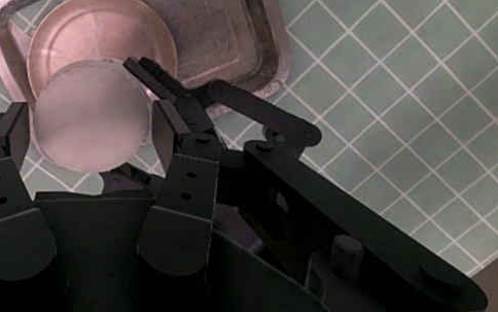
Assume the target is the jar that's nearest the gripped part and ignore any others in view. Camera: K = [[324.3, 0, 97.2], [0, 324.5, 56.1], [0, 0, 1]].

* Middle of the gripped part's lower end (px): (94, 114)
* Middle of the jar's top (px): (108, 118)
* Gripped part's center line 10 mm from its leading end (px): (94, 122)
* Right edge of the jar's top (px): (150, 115)
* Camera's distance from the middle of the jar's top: 18.0 cm
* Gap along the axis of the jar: 15.6 mm
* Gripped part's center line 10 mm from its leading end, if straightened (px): (94, 122)
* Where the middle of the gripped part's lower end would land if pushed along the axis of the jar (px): (94, 102)
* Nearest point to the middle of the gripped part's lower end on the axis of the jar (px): (109, 131)
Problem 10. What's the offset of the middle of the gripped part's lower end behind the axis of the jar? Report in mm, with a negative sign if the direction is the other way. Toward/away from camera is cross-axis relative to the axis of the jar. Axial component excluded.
-9.8
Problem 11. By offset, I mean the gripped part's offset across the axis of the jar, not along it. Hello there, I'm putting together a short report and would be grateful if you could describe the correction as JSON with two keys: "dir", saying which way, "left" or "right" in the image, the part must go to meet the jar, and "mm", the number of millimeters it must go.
{"dir": "right", "mm": 7.0}
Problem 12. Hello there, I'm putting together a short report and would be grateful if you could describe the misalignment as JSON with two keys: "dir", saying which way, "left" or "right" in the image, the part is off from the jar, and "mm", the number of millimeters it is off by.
{"dir": "left", "mm": 7.0}
